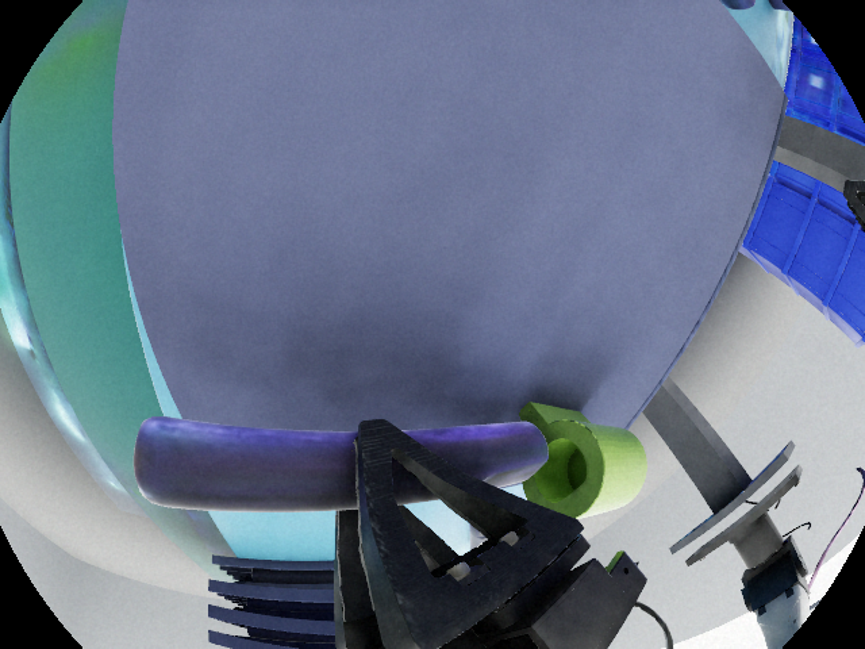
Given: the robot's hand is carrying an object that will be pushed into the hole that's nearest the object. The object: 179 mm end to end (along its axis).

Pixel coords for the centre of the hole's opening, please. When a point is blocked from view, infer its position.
[559, 471]
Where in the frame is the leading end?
[525, 451]
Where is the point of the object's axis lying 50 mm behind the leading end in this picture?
[452, 462]
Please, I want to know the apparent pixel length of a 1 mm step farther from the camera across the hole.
1.5
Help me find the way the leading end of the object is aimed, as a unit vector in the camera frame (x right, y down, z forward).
[0.85, 0.13, 0.51]
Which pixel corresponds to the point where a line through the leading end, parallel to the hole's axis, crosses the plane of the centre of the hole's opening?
[531, 451]
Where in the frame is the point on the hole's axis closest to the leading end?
[553, 471]
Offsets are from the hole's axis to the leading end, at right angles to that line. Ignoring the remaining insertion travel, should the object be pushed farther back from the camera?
No.
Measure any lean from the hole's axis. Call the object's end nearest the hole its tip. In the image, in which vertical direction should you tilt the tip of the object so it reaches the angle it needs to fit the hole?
Down
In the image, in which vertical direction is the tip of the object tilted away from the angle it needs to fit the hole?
Up
